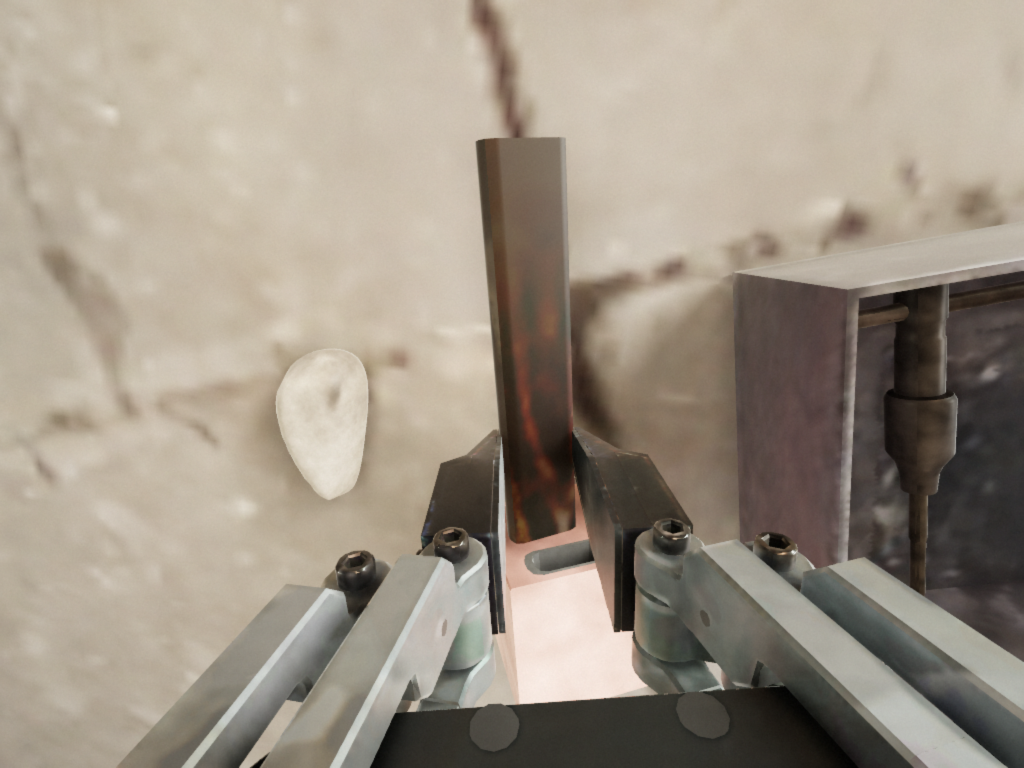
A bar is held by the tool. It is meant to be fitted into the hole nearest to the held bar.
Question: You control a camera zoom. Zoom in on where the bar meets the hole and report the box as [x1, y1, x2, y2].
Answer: [350, 280, 710, 640]
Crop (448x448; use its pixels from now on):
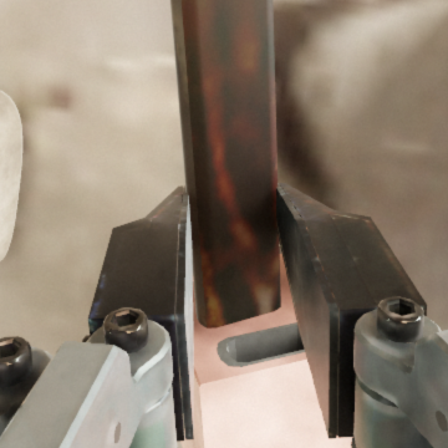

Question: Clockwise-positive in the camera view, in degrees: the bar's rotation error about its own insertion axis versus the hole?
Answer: -5.3°

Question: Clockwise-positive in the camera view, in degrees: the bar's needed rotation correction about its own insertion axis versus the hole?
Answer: 5.3°

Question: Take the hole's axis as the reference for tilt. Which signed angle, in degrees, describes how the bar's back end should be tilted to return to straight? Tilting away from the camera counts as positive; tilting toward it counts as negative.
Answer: +3.3°

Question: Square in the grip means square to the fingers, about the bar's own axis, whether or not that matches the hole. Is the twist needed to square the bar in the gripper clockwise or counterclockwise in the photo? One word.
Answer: clockwise

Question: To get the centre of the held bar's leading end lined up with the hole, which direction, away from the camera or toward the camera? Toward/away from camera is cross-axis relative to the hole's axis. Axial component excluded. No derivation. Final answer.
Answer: Toward

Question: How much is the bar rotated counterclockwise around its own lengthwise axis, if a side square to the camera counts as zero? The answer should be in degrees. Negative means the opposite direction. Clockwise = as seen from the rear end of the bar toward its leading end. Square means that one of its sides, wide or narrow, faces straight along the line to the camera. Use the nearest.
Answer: 21.5

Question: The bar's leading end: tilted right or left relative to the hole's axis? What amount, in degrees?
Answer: Left, 0.4 deg

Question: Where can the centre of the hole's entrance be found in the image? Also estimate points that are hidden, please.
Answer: (273, 342)

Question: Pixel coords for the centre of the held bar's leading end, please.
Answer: (239, 309)

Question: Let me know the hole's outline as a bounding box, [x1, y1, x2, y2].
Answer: [226, 325, 319, 362]

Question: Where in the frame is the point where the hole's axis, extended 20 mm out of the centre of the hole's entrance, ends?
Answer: (270, 262)

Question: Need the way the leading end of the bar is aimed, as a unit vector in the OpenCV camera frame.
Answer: [0.06, 0.94, 0.34]

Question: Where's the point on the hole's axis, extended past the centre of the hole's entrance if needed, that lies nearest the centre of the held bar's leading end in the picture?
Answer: (272, 325)

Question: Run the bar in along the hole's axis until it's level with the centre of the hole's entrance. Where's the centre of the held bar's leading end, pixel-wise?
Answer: (240, 326)

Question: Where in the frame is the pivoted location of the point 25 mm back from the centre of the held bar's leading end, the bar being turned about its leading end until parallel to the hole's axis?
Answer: (233, 209)
